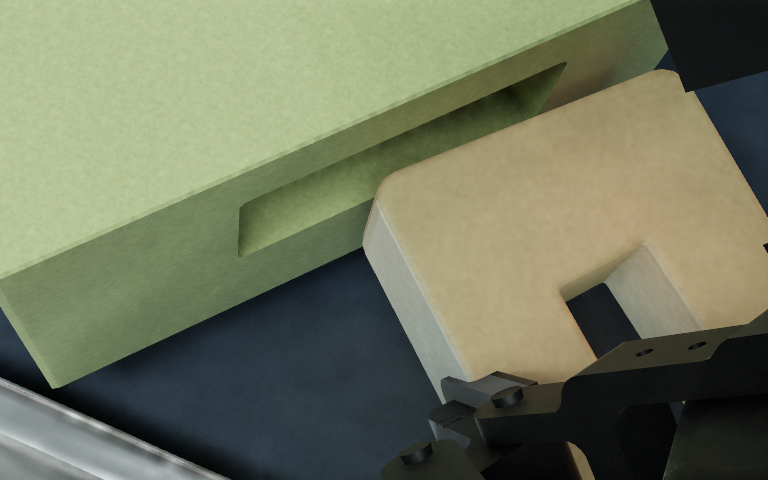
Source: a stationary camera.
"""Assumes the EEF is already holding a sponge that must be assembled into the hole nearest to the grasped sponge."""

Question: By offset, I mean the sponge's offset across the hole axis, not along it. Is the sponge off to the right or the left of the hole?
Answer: It's off to the right.
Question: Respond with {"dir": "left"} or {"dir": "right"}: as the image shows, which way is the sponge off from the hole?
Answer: {"dir": "right"}
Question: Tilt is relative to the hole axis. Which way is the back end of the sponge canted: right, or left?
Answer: It's canted left.
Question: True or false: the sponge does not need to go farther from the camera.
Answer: True
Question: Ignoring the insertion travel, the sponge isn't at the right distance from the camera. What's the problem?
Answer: It's too far from the camera.
